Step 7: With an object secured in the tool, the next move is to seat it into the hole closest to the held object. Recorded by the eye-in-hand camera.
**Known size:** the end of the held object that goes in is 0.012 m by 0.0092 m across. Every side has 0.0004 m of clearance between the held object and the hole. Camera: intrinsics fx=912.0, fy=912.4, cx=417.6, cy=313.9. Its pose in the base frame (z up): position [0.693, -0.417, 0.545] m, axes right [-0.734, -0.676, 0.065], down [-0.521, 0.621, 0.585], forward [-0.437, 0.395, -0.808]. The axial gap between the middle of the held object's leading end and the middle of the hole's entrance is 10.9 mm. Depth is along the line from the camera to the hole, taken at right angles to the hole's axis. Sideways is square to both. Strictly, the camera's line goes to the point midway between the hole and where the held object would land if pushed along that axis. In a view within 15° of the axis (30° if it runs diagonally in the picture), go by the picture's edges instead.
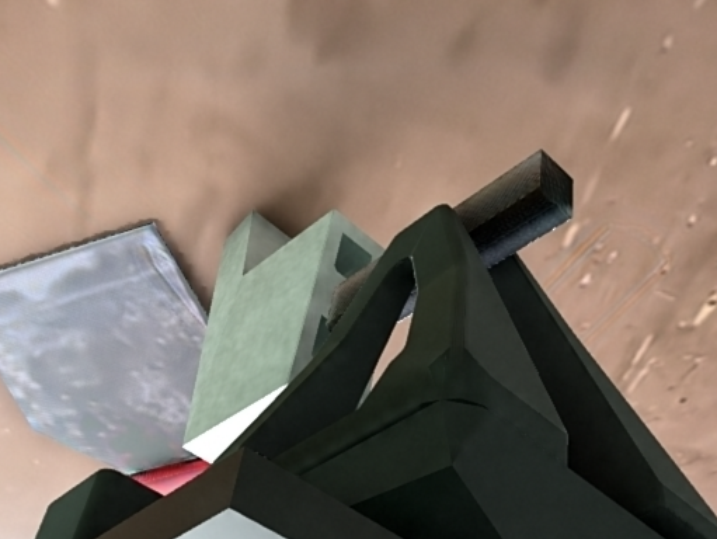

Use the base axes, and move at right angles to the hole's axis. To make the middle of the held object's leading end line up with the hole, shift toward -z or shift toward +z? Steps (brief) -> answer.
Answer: Move toward the bottom of the picture ≈ 3.9 mm, along [-0.84, 0.18, 0.51]
Move further from the camera ≈ 4.0 mm, along [-0.54, -0.20, -0.82]
z: 3.9 × 0.51 + 4.0 × -0.82 = -1.3 mm
So: -z

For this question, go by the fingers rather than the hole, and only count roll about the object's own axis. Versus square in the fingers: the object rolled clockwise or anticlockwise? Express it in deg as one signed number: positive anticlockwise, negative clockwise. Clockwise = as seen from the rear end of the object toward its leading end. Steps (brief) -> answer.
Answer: Across its leading end, its midline runs from (329, 307) to (361, 329)
Square in the fingers, that would run from (329, 307) to (361, 330)
So it's rolled about 1° anticlockwise
So: 1

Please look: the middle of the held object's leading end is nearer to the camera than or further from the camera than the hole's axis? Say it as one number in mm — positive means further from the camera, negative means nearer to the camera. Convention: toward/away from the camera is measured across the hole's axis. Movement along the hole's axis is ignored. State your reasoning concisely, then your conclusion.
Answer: Leading end at (345, 318), hole at (332, 347)
Gap along the axis ≈ 10.9 mm
Pushed straight in, it lands at (313, 339)
Its miss has a component of 12.0 px nearer to the camera
Scale that way ≈ 2.97 px/mm
Offset = 12.0 / 2.97 = 4.0 mm
So: -4.0

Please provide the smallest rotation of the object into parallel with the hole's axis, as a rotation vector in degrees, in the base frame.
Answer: [1, 0, 0]

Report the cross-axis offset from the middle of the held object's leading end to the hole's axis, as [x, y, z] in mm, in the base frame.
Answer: [-5.5, -0.1, -1.3]

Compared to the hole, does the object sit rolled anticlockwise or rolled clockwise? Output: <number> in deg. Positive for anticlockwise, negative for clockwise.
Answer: 1

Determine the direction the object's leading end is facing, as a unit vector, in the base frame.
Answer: [0.05, 0.96, -0.28]
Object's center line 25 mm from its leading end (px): (429, 267)
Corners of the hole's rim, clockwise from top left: (321, 314), (354, 338), (344, 381), (310, 358)
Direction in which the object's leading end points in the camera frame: [-0.70, 0.40, 0.59]
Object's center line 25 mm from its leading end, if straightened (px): (429, 266)
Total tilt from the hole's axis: 1 degree
